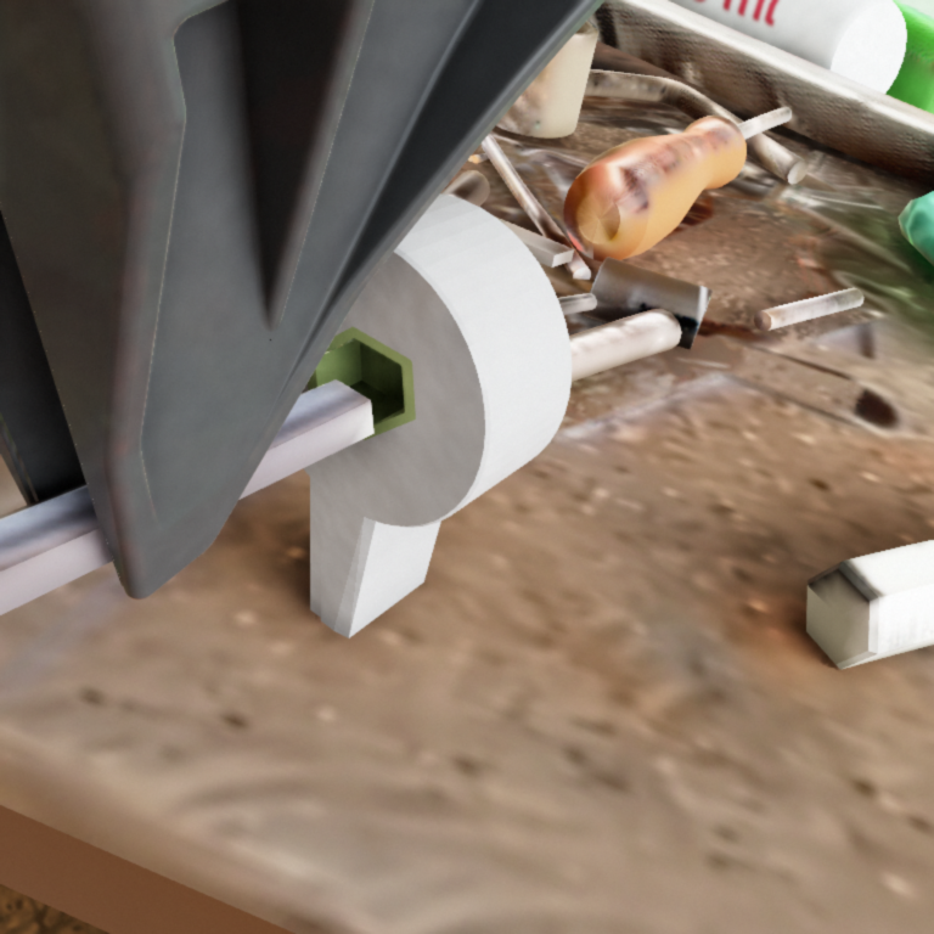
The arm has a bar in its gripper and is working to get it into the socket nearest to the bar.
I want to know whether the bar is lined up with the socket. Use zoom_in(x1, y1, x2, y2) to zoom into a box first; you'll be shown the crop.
zoom_in(210, 300, 460, 550)
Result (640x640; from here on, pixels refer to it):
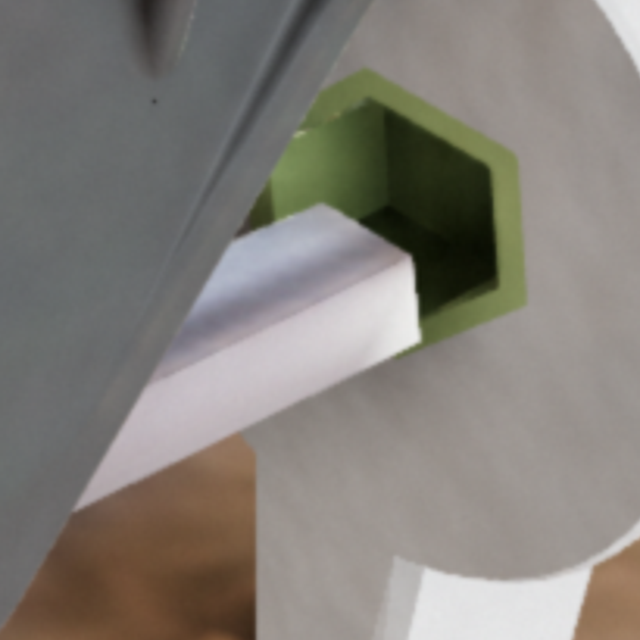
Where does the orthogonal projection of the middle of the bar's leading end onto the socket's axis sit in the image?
(348, 233)
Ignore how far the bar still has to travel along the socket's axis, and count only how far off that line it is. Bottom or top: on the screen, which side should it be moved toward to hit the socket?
top
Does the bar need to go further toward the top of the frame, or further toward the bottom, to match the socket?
Further toward the top
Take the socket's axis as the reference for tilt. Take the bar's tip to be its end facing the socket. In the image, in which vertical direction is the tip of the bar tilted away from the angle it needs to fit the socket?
Down
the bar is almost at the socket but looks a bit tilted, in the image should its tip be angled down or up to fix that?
its tip should be angled up.
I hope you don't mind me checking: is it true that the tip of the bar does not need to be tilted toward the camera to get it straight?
No
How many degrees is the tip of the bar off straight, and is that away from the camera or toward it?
3°, away from the camera
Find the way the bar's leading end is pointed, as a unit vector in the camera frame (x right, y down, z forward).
[0.58, -0.34, 0.74]
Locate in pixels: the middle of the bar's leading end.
(342, 282)
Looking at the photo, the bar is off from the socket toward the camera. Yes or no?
No
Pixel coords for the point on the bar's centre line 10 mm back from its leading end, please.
(221, 336)
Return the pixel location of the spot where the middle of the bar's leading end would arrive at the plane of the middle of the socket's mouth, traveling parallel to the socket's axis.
(374, 265)
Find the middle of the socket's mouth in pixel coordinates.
(381, 217)
